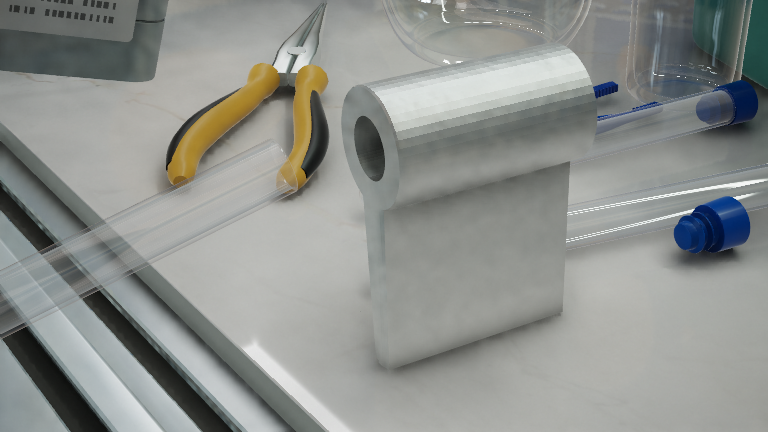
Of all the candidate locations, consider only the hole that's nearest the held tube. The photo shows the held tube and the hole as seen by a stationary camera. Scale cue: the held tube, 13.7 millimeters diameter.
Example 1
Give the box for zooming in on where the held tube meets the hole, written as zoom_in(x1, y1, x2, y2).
zoom_in(80, 0, 480, 400)
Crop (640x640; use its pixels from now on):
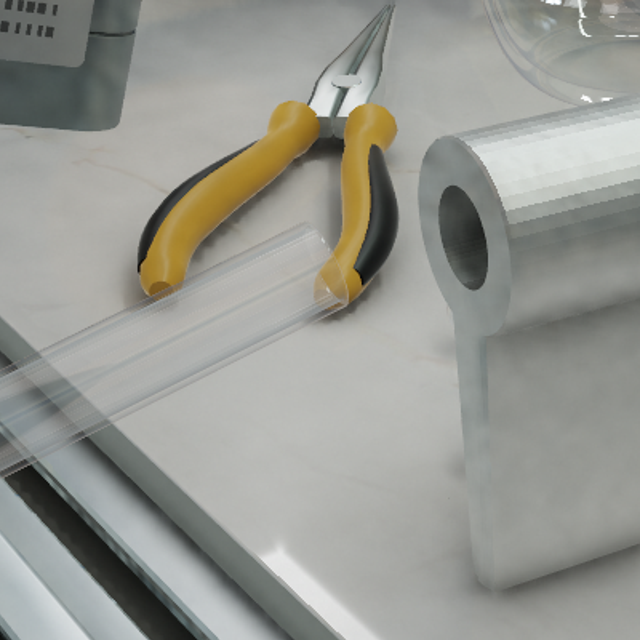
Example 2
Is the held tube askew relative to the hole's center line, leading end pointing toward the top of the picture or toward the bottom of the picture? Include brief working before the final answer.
Leading end at (325, 263)
30 mm back along its center line: (140, 355)
If it were straight, that would be at (127, 312)
The difference has a component of 45.4 px toward the bottom of the picture
At about 7.17 px/mm, that's 45.4 / 7.17 = 6.3 mm
Its tail end leans asin(6.3 / 30) = 12° that way, so its leading end points toward the top of the picture
=> Up
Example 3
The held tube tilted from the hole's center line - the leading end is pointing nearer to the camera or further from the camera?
Nearer
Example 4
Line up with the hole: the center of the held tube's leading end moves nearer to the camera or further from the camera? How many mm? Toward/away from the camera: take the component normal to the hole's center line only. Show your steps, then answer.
Leading end at (325, 263), hole at (462, 238)
Gap along the axis ≈ 19.8 mm
Pushed straight in, it lands at (447, 234)
Its miss has a component of 14.0 px further from the camera
Scale that way ≈ 2.7 px/mm
Offset = 14.0 / 2.7 = 5.2 mm
=> Nearer, 5.2 mm
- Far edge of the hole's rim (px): (442, 243)
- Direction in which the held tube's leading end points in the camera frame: [0.85, -0.44, 0.30]
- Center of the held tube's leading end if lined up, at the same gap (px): (339, 268)
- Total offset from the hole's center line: 5.3 mm
